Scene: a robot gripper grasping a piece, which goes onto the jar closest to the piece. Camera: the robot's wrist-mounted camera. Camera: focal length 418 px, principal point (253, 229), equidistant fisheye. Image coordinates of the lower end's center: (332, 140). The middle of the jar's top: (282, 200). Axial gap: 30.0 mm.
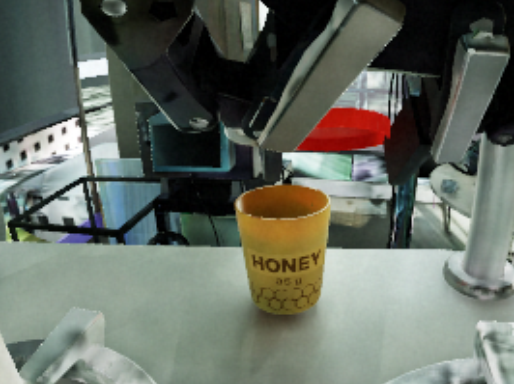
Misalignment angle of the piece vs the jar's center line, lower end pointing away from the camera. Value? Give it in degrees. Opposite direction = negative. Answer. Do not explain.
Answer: -25
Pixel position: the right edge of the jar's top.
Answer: (331, 199)
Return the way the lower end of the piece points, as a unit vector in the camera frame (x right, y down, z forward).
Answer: [0.02, 1.00, 0.00]
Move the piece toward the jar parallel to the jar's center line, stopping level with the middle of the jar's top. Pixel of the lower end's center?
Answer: (331, 206)
